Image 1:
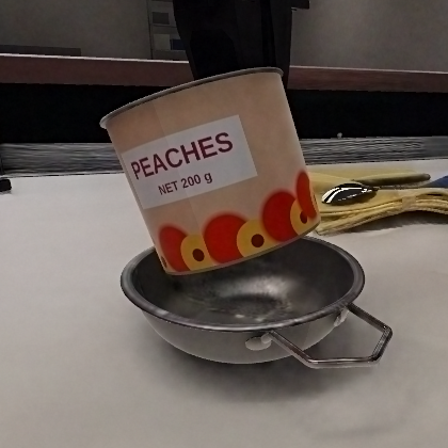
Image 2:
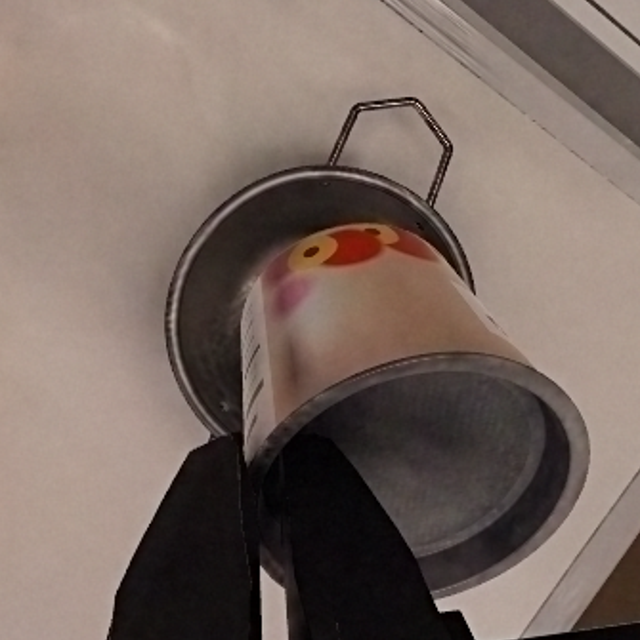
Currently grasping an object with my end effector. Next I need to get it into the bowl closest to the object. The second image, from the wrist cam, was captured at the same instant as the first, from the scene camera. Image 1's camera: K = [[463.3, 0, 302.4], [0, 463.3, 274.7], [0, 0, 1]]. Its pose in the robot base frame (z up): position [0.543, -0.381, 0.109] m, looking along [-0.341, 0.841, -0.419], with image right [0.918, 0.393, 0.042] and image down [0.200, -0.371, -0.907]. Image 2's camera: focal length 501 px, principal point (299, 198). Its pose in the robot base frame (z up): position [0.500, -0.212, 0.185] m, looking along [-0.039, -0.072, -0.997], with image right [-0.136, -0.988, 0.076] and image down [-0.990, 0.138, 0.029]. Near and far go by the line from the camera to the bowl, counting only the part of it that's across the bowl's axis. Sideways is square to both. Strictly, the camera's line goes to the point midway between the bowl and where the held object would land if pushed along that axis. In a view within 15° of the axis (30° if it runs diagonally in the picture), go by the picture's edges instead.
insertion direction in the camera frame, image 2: [-0.08, -0.03, 1.00]

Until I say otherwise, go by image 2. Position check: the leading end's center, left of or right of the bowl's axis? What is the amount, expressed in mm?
right, 7 mm

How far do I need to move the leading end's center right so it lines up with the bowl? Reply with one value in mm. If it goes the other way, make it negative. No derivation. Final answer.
-7

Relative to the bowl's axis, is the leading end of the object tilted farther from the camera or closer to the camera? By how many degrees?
closer, 19°
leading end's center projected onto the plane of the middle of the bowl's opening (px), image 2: (344, 310)
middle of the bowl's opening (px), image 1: (246, 266)
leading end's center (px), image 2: (352, 322)
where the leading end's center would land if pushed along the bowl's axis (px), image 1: (244, 273)
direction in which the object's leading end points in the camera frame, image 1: [0.29, 0.92, 0.28]
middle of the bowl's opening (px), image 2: (325, 322)
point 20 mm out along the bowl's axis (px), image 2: (334, 342)
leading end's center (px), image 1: (244, 242)
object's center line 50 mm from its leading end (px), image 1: (199, 113)
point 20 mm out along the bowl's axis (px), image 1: (246, 221)
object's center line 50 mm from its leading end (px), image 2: (409, 474)

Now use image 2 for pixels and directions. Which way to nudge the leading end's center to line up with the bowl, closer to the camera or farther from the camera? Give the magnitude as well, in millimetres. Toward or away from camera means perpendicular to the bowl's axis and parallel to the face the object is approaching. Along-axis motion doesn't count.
0 mm
